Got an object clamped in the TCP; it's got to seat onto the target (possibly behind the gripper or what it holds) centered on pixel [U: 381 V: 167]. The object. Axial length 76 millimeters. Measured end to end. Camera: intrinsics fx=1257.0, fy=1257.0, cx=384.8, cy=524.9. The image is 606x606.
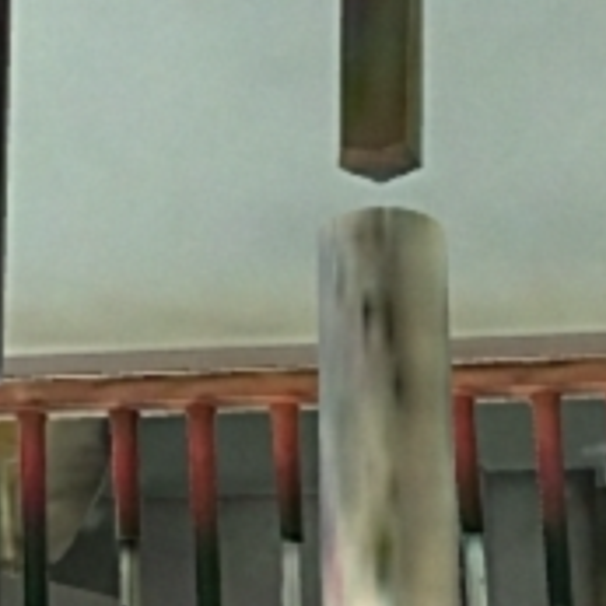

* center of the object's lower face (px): (381, 239)
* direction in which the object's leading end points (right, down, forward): [-0.03, -0.97, 0.25]
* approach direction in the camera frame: [-0.02, -0.99, 0.13]
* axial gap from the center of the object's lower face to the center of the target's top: 7 mm
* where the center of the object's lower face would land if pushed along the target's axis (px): (379, 165)
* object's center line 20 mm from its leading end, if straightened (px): (386, 443)
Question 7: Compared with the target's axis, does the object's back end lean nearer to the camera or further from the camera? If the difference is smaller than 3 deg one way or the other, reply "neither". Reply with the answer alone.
nearer
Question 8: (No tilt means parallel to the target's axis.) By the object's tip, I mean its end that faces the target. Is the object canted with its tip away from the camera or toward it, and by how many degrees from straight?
Tip away from the camera, 7°
